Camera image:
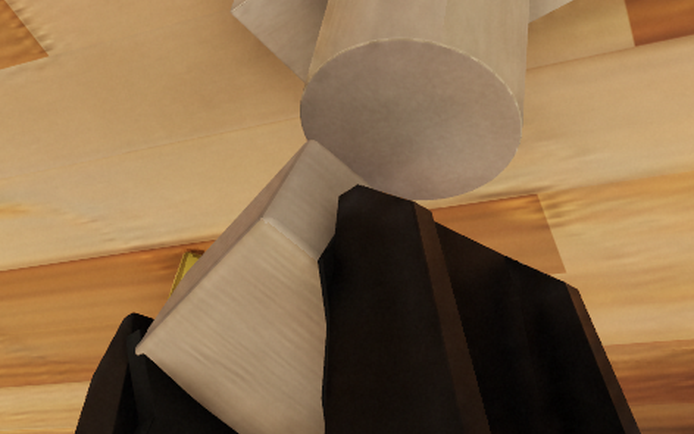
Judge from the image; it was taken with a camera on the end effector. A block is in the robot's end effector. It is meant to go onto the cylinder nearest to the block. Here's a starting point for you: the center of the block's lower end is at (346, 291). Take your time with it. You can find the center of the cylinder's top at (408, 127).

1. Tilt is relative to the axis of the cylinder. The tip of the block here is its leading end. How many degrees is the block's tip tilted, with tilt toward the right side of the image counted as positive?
11°
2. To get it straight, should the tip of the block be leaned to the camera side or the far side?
Lean it 11° to the camera side.
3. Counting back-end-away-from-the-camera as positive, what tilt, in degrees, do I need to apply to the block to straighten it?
11 degrees
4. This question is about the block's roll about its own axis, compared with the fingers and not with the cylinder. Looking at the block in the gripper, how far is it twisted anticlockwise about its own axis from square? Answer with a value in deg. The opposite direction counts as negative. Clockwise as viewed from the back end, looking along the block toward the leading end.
10
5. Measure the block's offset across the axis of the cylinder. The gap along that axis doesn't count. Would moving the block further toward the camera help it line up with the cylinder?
Yes
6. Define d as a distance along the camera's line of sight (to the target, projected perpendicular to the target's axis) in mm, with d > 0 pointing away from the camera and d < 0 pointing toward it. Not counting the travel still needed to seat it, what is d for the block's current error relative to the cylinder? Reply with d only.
2.3
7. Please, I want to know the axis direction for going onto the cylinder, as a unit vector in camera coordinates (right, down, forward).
[0.18, -0.76, 0.62]
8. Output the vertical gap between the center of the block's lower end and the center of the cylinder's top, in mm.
25.8 mm
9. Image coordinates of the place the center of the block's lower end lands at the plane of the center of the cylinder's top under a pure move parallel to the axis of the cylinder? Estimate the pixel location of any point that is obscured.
(377, 135)
